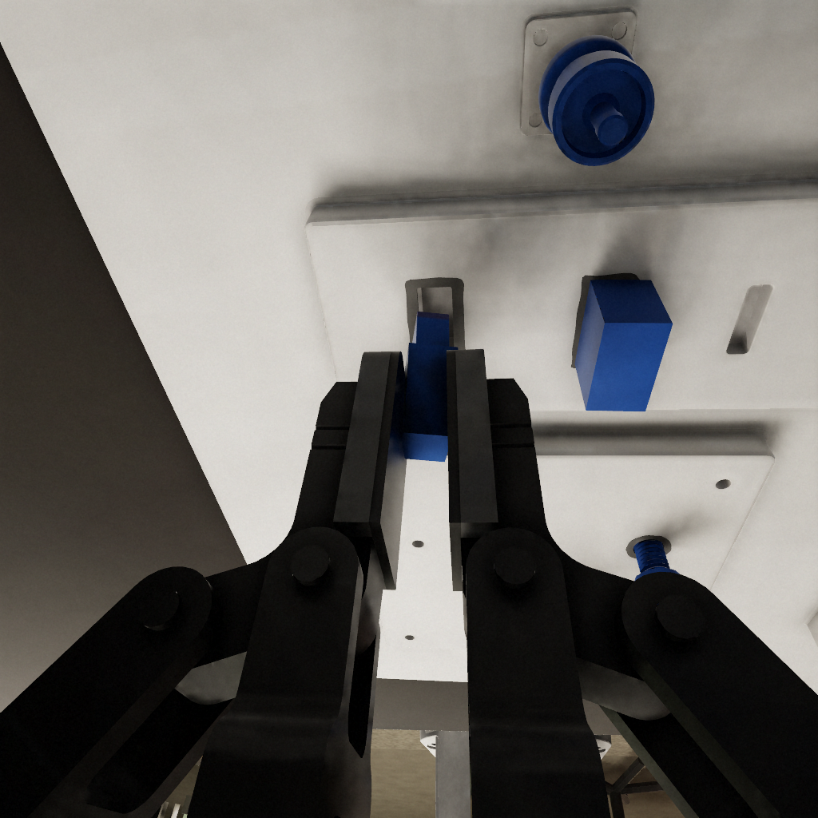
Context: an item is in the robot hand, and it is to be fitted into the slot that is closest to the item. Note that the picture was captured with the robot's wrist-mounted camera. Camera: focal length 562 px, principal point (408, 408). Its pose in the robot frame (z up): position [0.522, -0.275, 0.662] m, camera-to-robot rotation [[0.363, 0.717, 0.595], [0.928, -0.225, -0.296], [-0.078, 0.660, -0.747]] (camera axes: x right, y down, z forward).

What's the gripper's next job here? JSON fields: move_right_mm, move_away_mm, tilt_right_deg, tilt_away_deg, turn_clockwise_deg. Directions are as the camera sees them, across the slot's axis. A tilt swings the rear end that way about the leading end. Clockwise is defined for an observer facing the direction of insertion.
{"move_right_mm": 1.6, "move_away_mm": -0.4, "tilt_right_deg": -3, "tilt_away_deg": -14, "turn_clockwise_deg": -11}

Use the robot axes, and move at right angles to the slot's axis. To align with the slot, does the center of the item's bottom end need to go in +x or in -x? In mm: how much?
+x, 0.3 mm

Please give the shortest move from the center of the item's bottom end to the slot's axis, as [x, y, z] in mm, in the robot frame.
[0.3, 1.6, 0.0]

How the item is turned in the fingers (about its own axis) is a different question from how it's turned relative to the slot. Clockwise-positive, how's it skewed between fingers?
+11°

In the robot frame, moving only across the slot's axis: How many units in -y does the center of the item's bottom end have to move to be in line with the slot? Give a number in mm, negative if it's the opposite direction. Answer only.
-1.6

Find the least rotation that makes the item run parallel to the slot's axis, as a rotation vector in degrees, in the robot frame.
[-3, -14, 0]

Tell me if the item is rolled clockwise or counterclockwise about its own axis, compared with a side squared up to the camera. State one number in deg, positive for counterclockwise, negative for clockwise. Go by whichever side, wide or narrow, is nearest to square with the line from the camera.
-6

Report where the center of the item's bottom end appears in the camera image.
(427, 342)

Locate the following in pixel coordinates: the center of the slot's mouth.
(436, 327)

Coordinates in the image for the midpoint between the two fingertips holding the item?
(425, 411)

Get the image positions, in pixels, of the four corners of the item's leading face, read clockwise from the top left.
(417, 311), (449, 314), (436, 369), (408, 367)

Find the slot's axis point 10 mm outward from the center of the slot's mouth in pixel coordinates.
(434, 353)

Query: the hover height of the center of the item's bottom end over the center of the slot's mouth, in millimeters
5.6 mm

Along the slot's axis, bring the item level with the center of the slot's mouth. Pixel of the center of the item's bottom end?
(428, 327)
